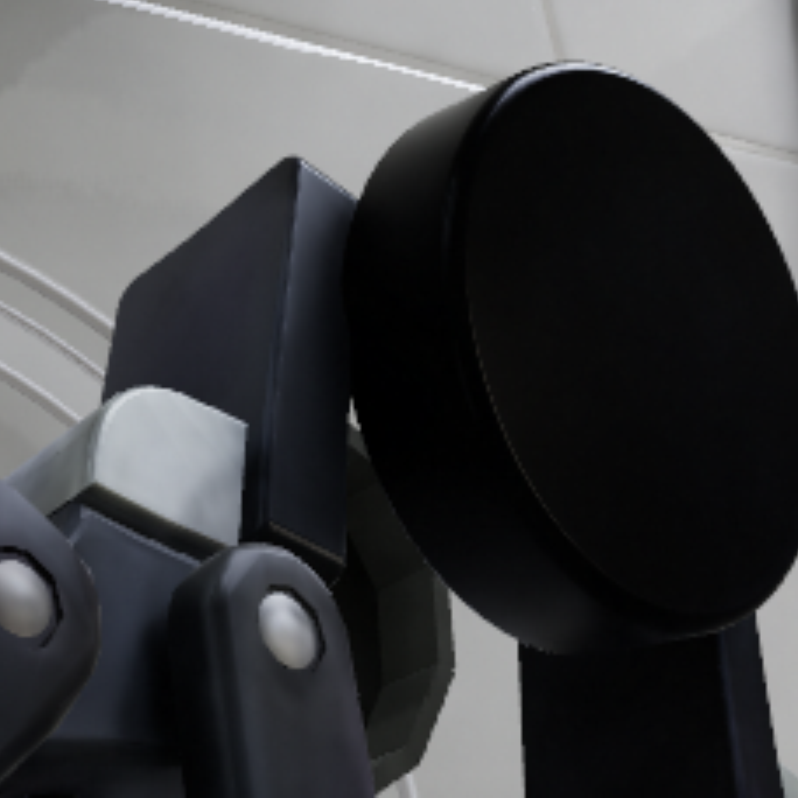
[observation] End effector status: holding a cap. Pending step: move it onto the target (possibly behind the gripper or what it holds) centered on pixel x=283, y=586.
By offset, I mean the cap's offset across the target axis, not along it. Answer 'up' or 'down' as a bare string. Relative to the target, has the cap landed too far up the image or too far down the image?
up
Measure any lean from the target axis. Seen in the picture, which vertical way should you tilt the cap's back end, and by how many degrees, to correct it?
Up, 8°
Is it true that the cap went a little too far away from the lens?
Yes
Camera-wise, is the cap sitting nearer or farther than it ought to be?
farther
